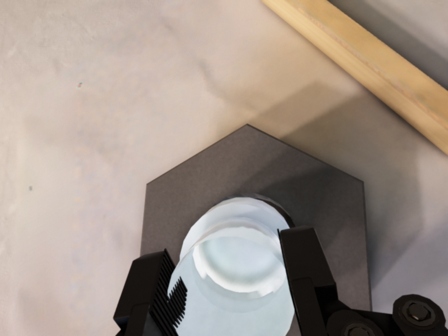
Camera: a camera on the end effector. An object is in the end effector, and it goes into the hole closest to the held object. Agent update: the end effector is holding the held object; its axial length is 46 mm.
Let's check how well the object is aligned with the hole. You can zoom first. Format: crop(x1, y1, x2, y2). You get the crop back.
crop(170, 130, 370, 330)
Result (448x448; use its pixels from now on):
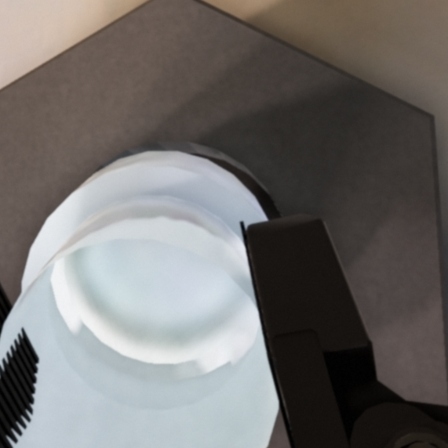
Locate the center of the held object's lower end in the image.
(162, 263)
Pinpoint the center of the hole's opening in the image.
(167, 264)
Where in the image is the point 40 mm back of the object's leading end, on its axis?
(136, 366)
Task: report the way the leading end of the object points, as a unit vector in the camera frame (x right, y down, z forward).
[0.13, -0.04, 0.99]
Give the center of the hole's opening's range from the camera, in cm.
12.6 cm
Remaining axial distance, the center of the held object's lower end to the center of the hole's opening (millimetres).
Can't tell exactly from nearly end-on: roughly 2 to 16 mm. A side view would settle it.
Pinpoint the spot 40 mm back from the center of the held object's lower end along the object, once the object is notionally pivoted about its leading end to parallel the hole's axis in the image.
(97, 265)
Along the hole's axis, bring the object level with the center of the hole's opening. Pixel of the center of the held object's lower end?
(167, 262)
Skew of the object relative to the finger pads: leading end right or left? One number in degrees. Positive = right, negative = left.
0
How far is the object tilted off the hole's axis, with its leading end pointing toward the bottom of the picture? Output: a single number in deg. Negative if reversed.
-16
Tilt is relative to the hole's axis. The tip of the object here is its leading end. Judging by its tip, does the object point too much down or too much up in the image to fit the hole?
up
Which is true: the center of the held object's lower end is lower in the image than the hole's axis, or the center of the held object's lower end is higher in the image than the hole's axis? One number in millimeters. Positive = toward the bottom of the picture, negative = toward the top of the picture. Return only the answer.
-0.2
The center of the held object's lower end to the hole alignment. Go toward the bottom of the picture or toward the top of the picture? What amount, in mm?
down, 0.2 mm
